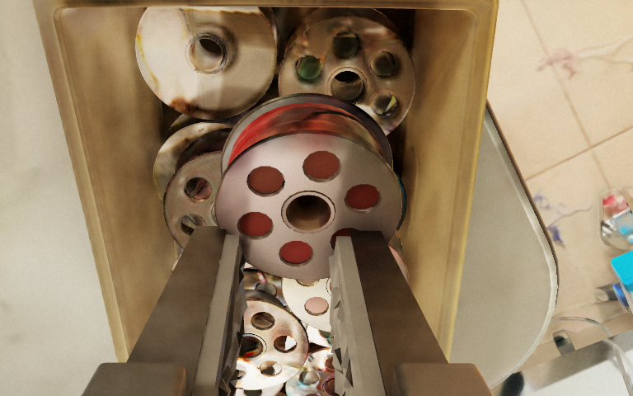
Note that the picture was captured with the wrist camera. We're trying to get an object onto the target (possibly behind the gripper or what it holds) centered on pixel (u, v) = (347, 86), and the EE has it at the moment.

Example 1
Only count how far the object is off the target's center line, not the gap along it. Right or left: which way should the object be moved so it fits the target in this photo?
right

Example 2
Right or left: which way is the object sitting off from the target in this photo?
left

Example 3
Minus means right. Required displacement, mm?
-7.4 mm

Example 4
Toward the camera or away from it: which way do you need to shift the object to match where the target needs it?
Toward

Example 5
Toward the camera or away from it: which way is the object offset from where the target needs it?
Away

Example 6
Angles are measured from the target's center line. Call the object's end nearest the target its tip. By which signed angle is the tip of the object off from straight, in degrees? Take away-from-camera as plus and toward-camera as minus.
-6°

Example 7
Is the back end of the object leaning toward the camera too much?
No
